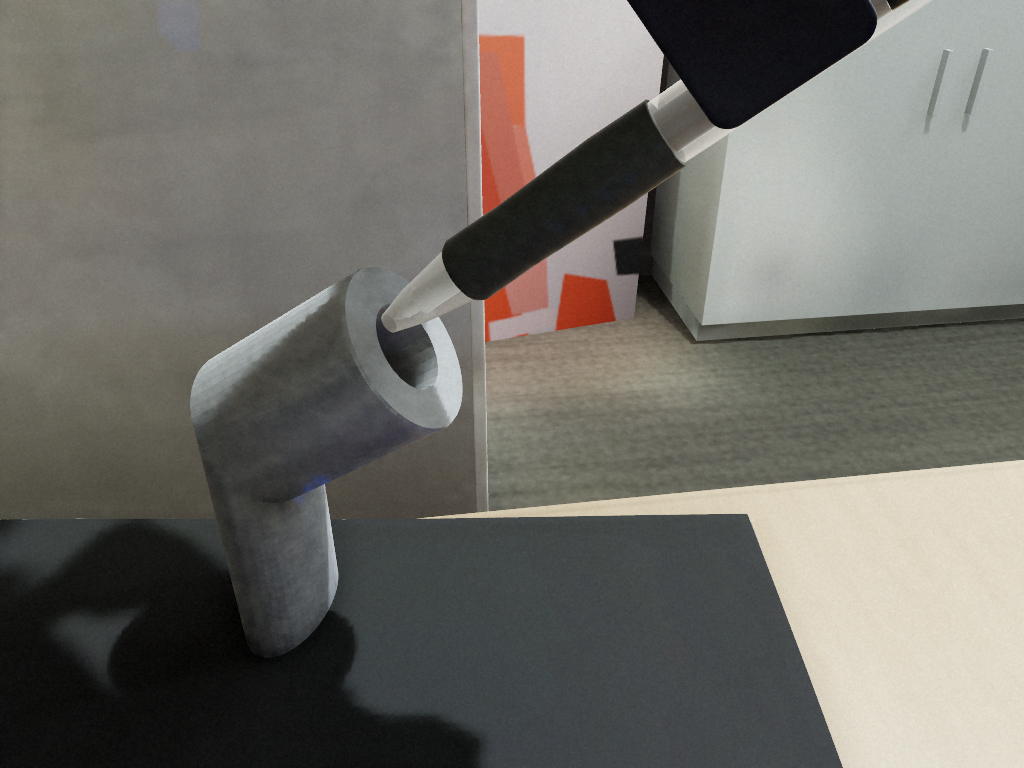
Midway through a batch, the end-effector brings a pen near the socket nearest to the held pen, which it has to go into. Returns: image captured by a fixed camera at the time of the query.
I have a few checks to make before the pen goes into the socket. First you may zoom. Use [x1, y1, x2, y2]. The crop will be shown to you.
[210, 110, 600, 500]
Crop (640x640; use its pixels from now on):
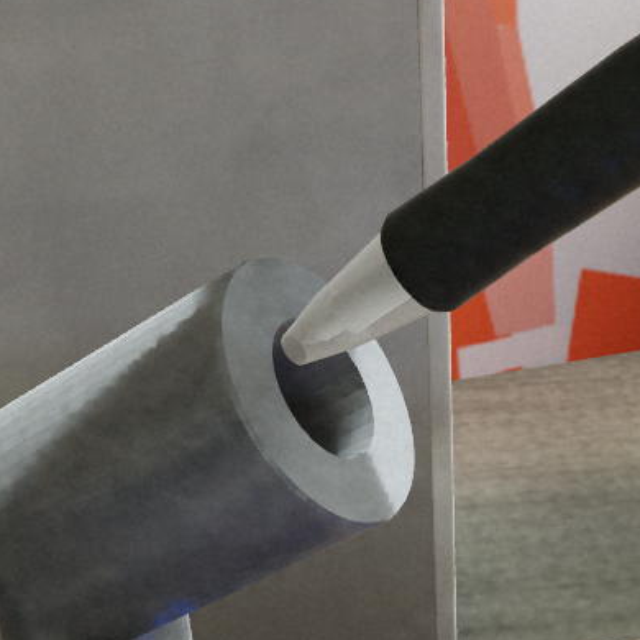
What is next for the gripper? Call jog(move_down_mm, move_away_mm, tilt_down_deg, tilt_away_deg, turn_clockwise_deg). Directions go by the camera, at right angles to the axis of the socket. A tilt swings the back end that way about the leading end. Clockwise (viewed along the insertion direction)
jog(5.1, 5.0, 5, 1, 0)
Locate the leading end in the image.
(293, 349)
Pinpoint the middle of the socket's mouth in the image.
(325, 387)
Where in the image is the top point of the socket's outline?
(287, 319)
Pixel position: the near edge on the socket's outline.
(288, 409)
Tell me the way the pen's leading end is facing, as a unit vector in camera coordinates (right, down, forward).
[-0.77, 0.45, 0.45]
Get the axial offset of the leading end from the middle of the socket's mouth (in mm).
1.9 mm
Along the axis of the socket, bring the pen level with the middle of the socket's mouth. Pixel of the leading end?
(279, 357)
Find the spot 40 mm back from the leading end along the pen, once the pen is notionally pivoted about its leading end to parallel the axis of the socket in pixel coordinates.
(624, 166)
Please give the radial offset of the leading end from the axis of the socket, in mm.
7.2 mm
